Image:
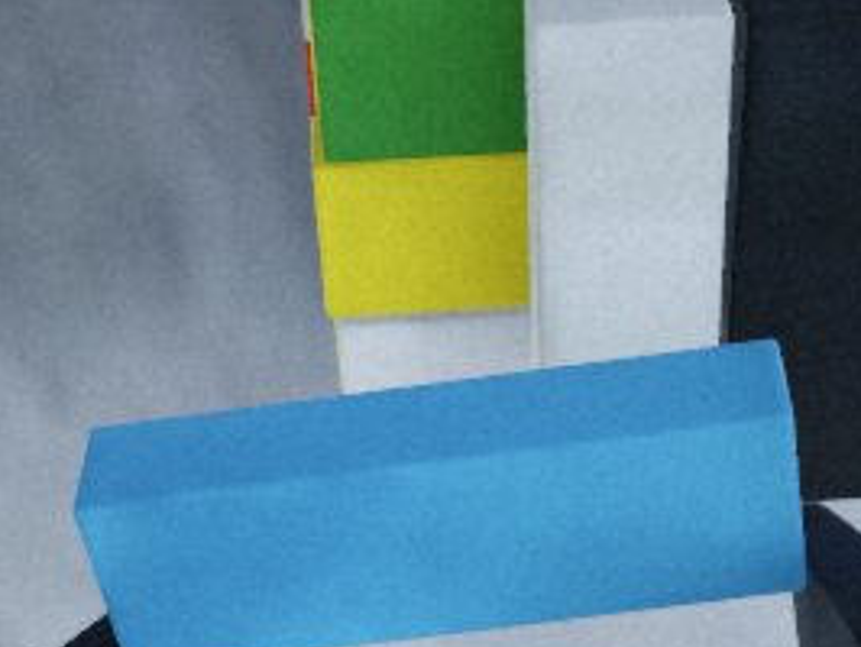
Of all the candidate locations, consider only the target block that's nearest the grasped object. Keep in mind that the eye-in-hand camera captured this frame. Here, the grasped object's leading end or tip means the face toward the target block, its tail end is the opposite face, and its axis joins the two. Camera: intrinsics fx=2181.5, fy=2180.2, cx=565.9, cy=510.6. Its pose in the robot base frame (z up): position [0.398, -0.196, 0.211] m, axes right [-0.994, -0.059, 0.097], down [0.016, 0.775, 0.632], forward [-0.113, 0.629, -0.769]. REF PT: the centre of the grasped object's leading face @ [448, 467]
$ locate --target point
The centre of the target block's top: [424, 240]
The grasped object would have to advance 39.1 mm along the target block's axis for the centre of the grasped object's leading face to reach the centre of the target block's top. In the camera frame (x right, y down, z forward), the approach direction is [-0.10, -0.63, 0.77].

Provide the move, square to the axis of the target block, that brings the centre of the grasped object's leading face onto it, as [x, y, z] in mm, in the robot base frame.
[-0.1, 4.5, 0.0]

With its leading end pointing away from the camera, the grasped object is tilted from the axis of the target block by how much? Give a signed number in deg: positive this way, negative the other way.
0.9

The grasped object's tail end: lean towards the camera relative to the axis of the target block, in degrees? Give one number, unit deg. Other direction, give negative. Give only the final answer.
0.9

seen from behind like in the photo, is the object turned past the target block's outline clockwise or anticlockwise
anticlockwise

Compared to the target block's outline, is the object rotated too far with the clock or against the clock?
against

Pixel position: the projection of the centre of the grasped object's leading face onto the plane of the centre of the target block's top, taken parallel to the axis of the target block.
[424, 197]

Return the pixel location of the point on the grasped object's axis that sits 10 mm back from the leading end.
[447, 551]

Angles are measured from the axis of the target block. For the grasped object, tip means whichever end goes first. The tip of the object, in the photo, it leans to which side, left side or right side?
right

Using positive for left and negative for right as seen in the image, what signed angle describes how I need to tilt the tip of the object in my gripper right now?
3.4°

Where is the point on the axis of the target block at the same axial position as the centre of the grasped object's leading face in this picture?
[447, 513]

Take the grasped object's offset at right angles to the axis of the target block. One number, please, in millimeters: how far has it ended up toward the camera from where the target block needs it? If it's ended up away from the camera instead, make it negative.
+4.5 mm

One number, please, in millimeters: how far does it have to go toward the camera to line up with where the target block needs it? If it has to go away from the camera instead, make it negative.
-4.5 mm

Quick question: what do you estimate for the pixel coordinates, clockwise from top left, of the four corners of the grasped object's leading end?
[88, 424], [777, 334], [792, 507], [143, 589]

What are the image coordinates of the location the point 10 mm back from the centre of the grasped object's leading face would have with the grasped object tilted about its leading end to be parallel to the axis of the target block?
[455, 552]

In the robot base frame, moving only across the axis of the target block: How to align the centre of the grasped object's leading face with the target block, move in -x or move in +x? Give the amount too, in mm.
-x, 0.1 mm

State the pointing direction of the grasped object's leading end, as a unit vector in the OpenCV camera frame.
[-0.04, -0.62, 0.78]
